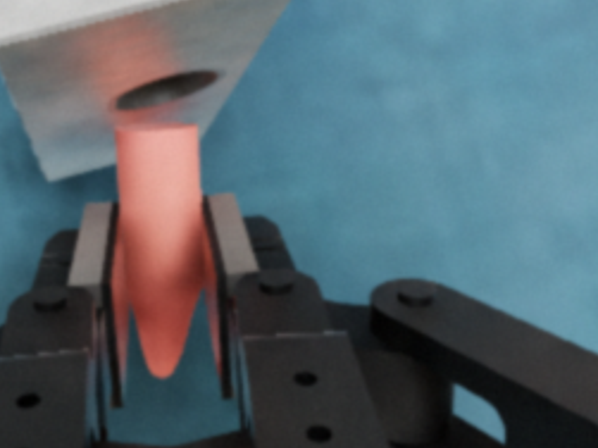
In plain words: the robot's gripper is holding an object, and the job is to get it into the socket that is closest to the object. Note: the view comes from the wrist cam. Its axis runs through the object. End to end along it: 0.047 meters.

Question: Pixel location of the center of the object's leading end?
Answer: [155, 126]
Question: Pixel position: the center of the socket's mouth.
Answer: [165, 90]
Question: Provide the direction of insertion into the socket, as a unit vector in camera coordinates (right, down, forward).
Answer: [-0.29, -0.95, 0.14]
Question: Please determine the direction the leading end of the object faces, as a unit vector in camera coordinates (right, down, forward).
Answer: [-0.05, -0.99, -0.12]
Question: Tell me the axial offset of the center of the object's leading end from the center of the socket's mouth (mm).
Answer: 3 mm
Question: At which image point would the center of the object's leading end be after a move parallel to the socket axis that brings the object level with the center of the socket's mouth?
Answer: [150, 110]
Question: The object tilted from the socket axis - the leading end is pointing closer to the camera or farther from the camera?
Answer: Closer
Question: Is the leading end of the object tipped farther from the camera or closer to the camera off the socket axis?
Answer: Closer
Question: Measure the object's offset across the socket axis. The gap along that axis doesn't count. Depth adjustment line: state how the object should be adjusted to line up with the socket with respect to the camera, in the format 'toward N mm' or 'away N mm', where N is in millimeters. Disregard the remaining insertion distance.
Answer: toward 13 mm
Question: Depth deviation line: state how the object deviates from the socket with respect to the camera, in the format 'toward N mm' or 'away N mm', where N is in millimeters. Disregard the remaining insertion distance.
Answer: away 13 mm
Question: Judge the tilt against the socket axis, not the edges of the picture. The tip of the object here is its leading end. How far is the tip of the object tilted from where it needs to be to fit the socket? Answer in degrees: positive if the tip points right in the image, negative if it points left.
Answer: +14°
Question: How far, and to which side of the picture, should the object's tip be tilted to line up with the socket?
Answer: 14° to the left
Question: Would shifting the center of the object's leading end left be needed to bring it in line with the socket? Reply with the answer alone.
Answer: No
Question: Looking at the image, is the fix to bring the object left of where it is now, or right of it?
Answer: The fix is to bring it right.
